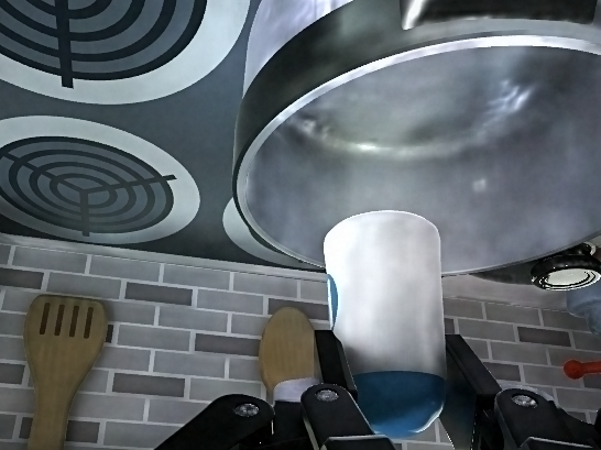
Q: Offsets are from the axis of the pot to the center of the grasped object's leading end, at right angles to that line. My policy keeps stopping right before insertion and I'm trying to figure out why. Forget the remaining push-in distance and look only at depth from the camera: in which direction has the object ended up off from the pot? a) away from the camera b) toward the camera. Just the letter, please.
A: a

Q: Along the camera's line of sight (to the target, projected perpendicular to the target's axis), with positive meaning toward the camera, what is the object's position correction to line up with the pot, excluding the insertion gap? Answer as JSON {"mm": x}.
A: {"mm": 5.7}

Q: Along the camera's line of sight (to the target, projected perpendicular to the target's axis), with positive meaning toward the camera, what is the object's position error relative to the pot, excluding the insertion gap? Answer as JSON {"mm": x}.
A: {"mm": -5.7}

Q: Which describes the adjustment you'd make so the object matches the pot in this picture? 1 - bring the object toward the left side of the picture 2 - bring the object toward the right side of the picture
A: 2

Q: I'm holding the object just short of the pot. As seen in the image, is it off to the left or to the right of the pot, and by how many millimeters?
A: To the left, 18.8 mm

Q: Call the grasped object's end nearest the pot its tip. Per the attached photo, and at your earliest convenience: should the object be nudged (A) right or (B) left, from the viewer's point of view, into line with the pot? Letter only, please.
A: A
